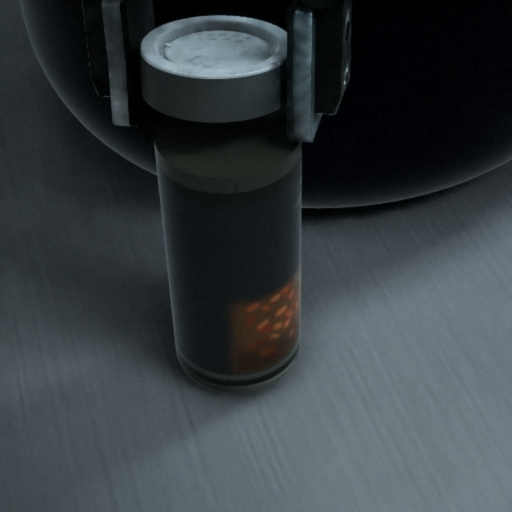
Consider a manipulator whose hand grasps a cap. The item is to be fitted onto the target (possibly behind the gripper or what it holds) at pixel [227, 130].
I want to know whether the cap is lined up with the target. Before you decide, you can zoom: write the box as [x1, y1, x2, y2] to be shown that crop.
[60, 30, 350, 320]
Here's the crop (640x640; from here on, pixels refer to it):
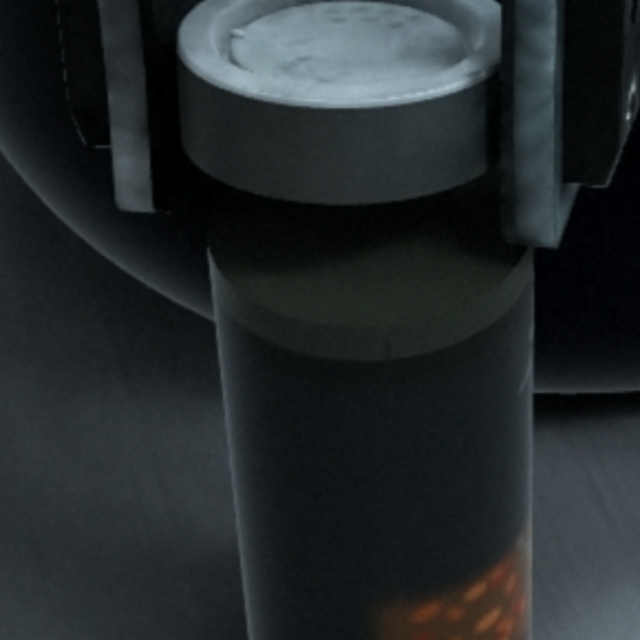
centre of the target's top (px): [369, 222]
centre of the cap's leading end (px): [348, 129]
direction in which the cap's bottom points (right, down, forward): [0.00, 0.84, 0.55]
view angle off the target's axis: 53 degrees
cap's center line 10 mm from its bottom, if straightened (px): [343, 60]
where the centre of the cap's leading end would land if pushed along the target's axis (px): [353, 203]

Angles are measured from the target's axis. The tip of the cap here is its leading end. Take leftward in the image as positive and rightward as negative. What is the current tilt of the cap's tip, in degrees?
3°

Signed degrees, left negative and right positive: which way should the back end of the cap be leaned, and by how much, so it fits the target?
-3°

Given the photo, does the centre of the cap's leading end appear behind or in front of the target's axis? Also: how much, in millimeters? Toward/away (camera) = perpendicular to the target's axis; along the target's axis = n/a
behind, 4 mm

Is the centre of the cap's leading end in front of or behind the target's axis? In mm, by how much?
behind, 4 mm

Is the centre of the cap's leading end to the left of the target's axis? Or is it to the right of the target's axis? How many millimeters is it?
left, 2 mm

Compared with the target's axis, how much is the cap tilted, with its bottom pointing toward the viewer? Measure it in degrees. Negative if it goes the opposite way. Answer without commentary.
10
